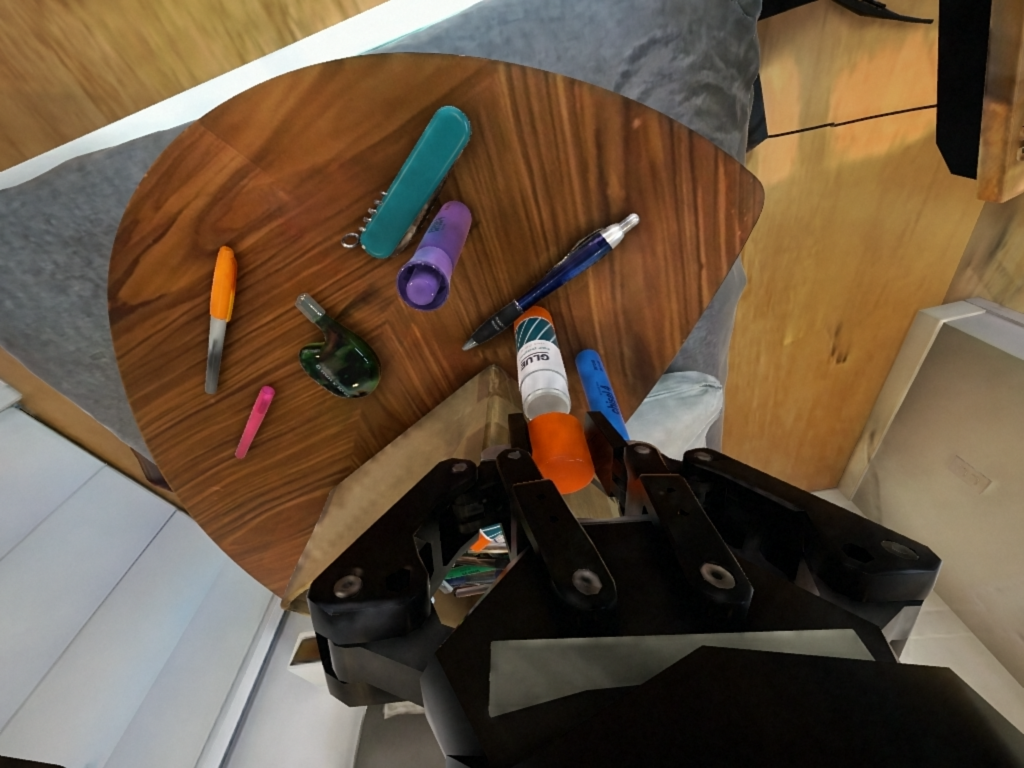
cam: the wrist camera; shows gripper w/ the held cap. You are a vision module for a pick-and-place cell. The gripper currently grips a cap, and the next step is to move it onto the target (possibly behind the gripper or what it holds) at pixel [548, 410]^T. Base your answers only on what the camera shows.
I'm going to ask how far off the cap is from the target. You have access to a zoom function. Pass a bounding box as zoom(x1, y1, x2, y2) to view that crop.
zoom(490, 380, 630, 520)
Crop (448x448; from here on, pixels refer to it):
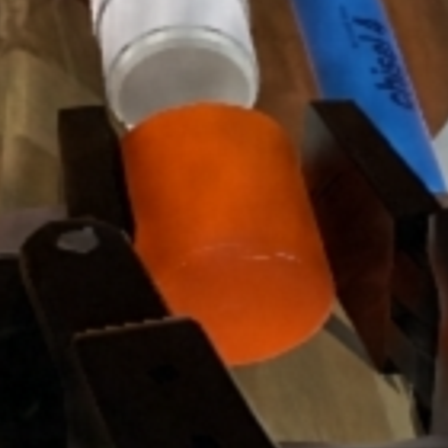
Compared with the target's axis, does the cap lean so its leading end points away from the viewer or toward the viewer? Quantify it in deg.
6 deg toward
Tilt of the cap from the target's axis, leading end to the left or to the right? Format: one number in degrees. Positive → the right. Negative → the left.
-1
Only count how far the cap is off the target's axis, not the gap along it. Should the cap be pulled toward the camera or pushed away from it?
pushed
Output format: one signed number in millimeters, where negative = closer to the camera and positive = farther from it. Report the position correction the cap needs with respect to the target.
1.5
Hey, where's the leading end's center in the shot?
[199, 166]
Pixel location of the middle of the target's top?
[185, 97]
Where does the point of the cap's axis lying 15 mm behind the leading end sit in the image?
[215, 250]
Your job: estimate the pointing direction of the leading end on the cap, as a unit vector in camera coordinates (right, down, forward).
[-0.06, -0.67, 0.74]
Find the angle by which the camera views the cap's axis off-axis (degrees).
50
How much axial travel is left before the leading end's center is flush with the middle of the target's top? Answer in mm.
17.4 mm
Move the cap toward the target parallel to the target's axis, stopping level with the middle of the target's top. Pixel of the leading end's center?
[187, 89]
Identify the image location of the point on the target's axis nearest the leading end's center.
[197, 174]
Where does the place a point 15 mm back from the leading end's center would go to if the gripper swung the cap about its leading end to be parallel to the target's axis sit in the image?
[211, 243]
